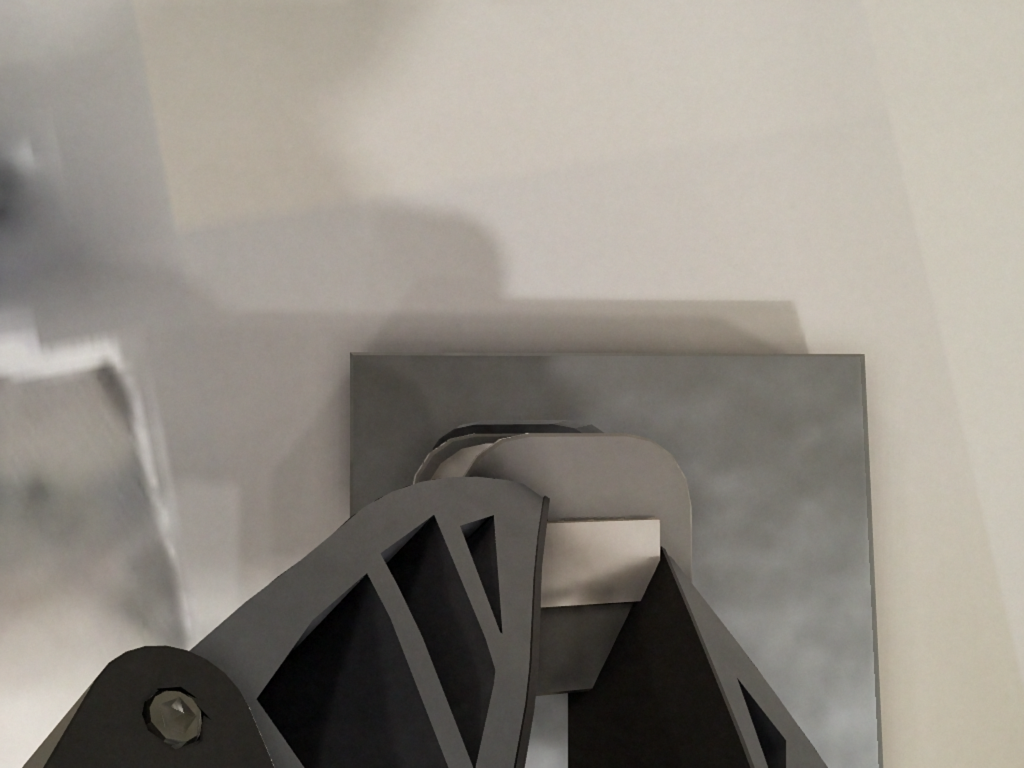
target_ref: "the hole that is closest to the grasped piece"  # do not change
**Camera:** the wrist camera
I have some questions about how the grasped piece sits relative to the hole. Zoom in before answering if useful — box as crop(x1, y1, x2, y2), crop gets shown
crop(240, 228, 780, 768)
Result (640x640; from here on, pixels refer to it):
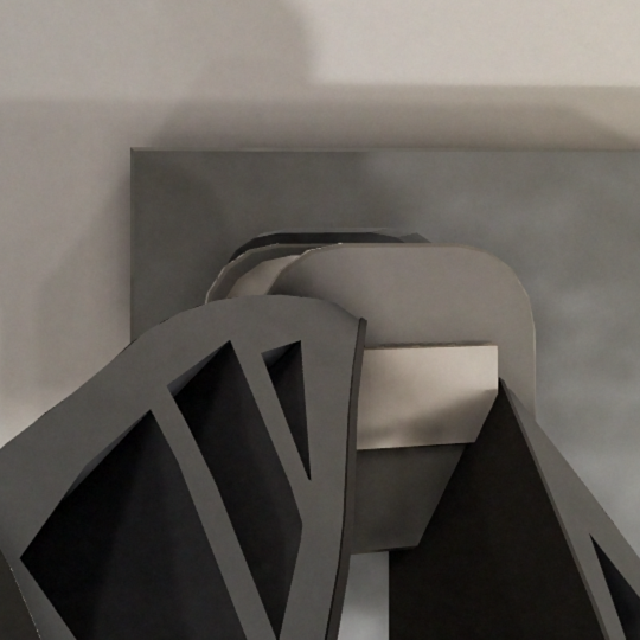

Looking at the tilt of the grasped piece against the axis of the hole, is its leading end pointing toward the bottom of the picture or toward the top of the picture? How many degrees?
2° up

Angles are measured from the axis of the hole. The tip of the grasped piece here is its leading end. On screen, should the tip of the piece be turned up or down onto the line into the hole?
down

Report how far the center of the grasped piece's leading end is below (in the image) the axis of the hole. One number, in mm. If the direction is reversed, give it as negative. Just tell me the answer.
1

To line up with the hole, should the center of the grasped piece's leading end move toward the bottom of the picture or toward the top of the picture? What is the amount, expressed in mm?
1 mm up

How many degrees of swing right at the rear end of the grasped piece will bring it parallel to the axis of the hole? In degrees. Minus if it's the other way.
-11

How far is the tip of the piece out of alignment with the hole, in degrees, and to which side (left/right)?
11 degrees, left

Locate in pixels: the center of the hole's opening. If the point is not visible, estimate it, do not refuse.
(340, 354)

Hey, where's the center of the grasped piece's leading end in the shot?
(326, 373)

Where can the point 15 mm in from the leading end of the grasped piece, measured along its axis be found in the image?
(381, 389)

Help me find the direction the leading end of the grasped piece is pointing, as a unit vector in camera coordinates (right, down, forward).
[-0.33, 0.05, 0.94]

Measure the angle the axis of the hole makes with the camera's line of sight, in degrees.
9

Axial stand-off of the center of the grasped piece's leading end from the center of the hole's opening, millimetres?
Hard to tell from nearly end-on: roughly 21 to 37 mm. A look from the side would settle it.

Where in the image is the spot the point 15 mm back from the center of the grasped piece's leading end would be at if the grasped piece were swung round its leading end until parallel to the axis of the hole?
(350, 384)

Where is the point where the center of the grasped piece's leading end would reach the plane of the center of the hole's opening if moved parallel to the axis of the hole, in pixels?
(298, 360)
